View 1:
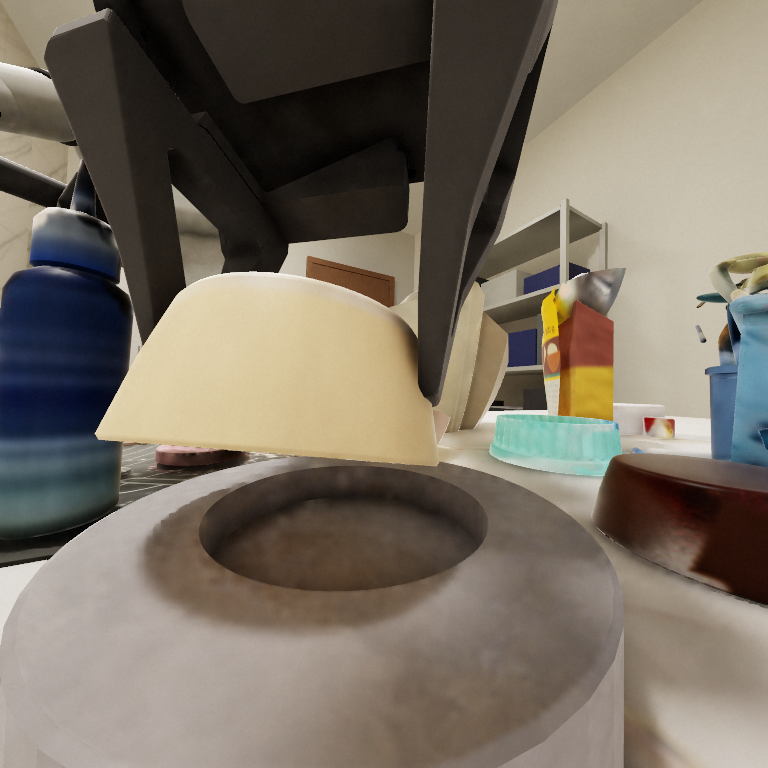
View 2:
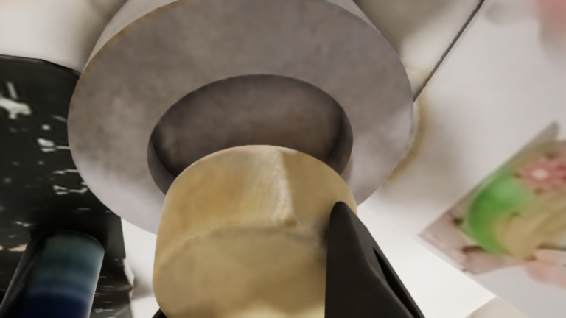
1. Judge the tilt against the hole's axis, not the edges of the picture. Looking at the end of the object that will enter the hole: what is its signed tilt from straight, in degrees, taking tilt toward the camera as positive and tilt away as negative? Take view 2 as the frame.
-12°
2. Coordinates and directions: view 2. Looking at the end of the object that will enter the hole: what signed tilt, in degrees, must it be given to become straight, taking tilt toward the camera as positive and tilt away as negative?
12°
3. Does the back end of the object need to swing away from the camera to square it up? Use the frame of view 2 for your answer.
Yes
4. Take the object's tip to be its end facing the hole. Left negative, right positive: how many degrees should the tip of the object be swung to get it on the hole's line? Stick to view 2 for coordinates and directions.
-8°
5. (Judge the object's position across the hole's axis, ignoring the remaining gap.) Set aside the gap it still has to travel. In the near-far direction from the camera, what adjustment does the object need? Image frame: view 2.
Move it nearer the camera.
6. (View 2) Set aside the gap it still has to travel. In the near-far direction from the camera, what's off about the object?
It's too far from the camera.
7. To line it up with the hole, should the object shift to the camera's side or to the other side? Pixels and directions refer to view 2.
the camera's side
